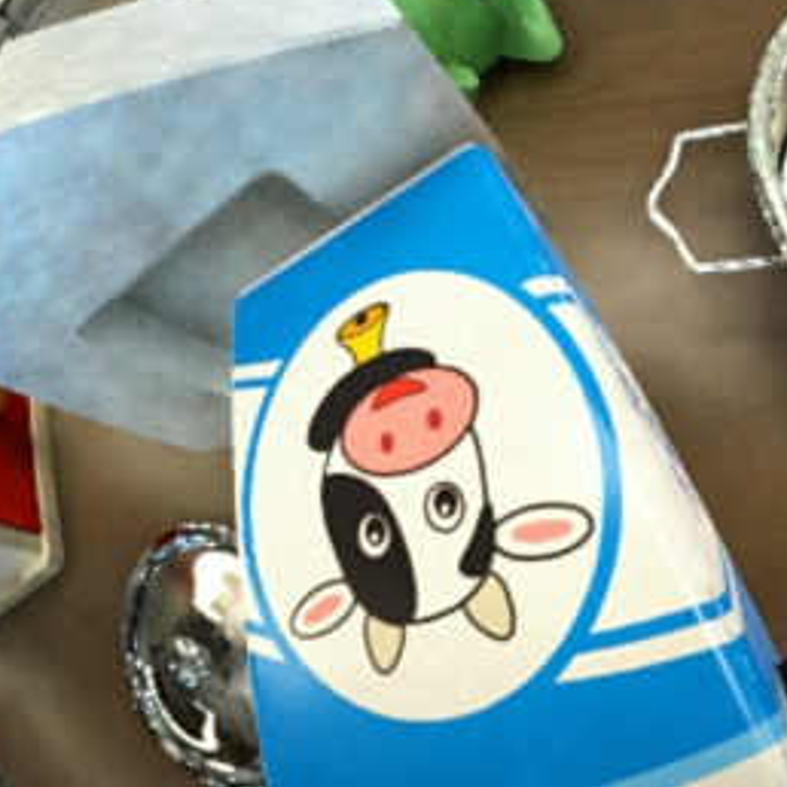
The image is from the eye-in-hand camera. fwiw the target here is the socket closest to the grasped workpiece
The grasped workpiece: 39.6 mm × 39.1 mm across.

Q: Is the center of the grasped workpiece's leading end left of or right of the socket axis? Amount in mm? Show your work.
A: Leading end at (421, 293), socket at (261, 317)
Gap along the axis ≈ 4.3 mm
Pushed straight in, it lands at (411, 271)
Its miss has a component of 157.9 px right
Scale that way ≈ 6.84 px/mm
Offset = 157.9 / 6.84 = 23.1 mm
So: right, 23.1 mm
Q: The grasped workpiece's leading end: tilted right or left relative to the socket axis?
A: right
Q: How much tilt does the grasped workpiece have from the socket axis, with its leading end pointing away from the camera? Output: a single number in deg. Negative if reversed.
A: 7
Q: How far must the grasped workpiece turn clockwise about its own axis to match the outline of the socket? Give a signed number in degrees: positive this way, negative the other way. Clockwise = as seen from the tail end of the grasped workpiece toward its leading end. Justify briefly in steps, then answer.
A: Across its leading end, its midline runs from (317, 354) to (536, 222)
Matched to the socket, that would run from (319, 355) to (535, 220)
So it's rolled about 1° clockwise
So: -1
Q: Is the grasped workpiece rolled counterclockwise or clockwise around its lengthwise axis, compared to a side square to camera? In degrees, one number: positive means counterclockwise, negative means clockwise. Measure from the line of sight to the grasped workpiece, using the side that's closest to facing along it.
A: 21
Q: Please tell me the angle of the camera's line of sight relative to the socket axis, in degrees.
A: 54 degrees
